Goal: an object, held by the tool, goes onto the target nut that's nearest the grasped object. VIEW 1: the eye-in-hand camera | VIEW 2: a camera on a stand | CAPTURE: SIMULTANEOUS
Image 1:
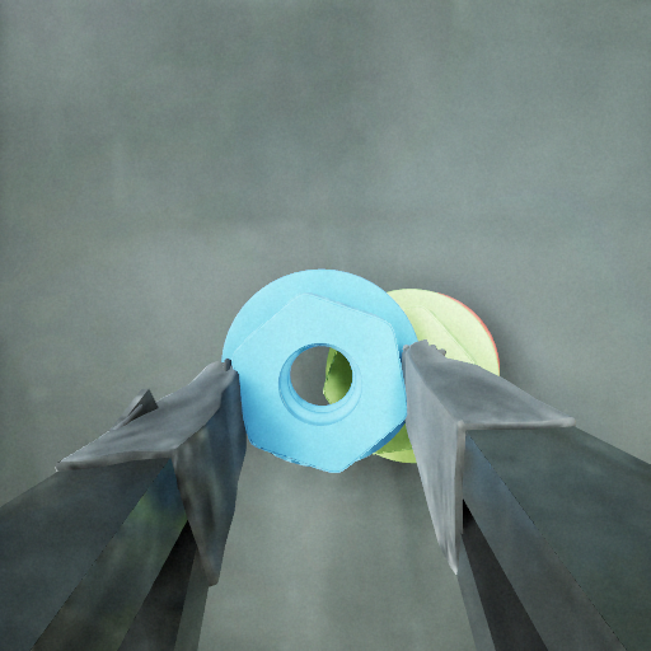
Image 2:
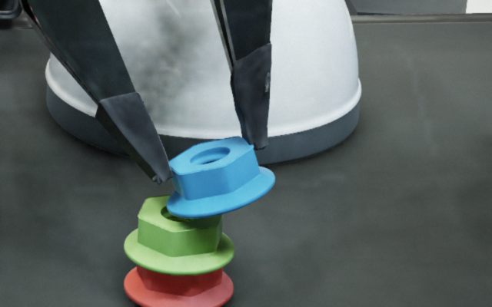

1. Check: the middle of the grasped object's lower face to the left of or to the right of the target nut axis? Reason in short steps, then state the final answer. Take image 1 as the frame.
Leading end at (321, 368), target nut at (396, 380)
Gap along the axis ≈ 6.6 mm
Pushed straight on, it lands at (333, 366)
Its miss has a component of 63.4 px to the left
Scale that way ≈ 5.39 px/mm
Offset = 63.4 / 5.39 = 11.8 mm
Answer: left

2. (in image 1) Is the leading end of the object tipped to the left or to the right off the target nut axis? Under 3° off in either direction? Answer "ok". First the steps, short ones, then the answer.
Leading end at (321, 368)
10 mm back along its center line: (320, 380)
If it were straight, that would be at (301, 372)
The difference has a component of 18.4 px to the right
At about 6.05 px/mm, that's 18.4 / 6.05 = 3.0 mm
Its rear end leans asin(3.0 / 10) = 17° that way, so its leading end points to the left
Answer: left

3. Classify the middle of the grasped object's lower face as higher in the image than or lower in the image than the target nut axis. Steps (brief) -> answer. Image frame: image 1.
Leading end at (321, 368), target nut at (396, 380)
Gap along the axis ≈ 6.6 mm
Pushed straight on, it lands at (333, 366)
Its miss has a component of 12.6 px toward the top of the picture
Scale that way ≈ 5.55 px/mm
Offset = 12.6 / 5.55 = 2.3 mm
Answer: higher

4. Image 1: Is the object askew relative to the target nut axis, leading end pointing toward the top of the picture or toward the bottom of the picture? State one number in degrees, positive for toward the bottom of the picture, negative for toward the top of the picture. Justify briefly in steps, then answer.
Leading end at (321, 368)
10 mm back along its center line: (320, 380)
If it were straight, that would be at (301, 372)
The difference has a component of 8.2 px toward the bottom of the picture
At about 6.43 px/mm, that's 8.2 / 6.43 = 1.3 mm
Its rear end leans asin(1.3 / 10) = 7° that way, so its leading end points toward the top of the picture
Answer: -7
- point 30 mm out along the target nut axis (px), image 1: (350, 398)
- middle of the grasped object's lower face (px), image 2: (221, 194)
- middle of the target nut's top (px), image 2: (181, 211)
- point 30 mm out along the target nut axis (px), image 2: (185, 121)
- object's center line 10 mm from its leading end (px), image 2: (212, 164)
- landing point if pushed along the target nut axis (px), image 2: (220, 214)

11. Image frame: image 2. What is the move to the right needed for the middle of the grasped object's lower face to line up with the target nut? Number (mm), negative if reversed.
-12.0

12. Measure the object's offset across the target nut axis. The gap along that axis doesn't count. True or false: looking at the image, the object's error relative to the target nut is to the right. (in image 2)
True
